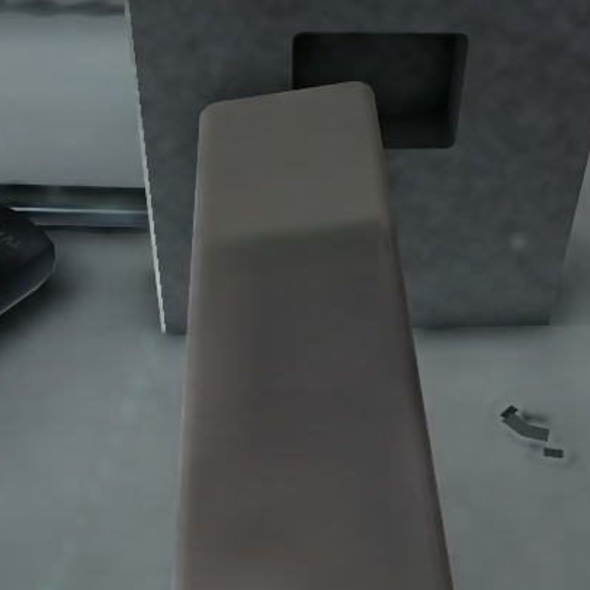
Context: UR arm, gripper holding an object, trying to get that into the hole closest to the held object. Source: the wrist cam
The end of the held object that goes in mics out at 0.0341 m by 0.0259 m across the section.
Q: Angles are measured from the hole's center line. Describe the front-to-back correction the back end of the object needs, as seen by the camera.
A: Leaning away from the camera
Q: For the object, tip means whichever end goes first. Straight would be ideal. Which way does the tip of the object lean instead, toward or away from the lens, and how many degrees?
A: Away from the lens, 2°
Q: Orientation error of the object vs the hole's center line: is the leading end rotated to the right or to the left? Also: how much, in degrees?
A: right, 1 deg
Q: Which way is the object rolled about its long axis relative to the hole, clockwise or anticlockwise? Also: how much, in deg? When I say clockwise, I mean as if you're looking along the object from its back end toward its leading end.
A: anticlockwise, 10 deg
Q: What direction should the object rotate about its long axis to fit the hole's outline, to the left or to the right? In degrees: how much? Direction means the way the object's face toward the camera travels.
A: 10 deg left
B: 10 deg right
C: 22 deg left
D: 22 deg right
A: B
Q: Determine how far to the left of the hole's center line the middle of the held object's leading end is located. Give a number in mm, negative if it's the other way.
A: 17.9
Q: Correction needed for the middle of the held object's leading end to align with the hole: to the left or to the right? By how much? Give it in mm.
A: right, 17.9 mm
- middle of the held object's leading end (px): (296, 145)
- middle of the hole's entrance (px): (377, 93)
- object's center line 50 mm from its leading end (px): (301, 305)
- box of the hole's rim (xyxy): [292, 32, 469, 149]
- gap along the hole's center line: 16.4 mm
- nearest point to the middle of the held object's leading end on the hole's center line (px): (384, 137)
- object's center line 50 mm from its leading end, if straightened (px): (306, 314)
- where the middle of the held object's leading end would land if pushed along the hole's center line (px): (293, 101)
